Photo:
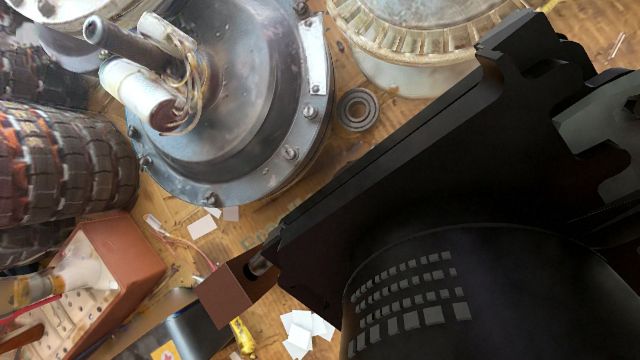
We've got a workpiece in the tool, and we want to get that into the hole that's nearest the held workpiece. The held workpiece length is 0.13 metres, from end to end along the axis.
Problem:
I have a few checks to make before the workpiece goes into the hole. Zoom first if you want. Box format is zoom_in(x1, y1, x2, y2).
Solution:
zoom_in(210, 230, 310, 330)
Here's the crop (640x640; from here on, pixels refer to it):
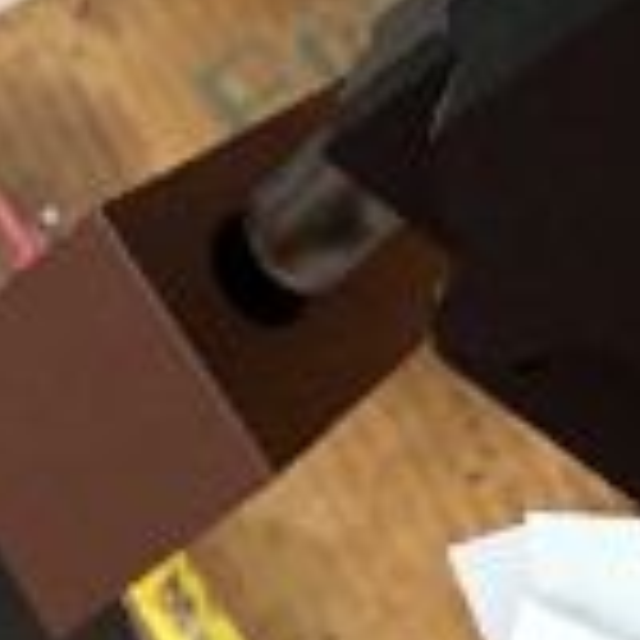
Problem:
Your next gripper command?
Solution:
Tilt the workpiece's rear end 4° toward the bottom of the picture, pivoting on its leading end. Then push it straight in.
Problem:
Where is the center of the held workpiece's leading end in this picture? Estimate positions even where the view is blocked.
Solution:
(283, 250)
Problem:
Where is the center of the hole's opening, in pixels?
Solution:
(261, 268)
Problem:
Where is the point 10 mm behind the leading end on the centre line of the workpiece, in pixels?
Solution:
(337, 199)
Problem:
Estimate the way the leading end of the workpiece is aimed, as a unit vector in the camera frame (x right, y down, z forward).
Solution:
[-0.69, 0.67, 0.26]
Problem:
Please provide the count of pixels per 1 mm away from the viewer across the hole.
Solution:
5.7
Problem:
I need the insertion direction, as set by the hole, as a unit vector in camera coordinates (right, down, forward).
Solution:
[-0.73, 0.62, 0.27]
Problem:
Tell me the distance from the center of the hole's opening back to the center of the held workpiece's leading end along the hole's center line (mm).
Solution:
4 mm
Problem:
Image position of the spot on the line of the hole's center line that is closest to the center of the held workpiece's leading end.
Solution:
(281, 251)
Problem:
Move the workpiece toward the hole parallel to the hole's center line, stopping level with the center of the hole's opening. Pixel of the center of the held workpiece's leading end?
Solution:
(263, 266)
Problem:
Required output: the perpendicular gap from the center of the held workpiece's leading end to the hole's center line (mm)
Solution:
0 mm
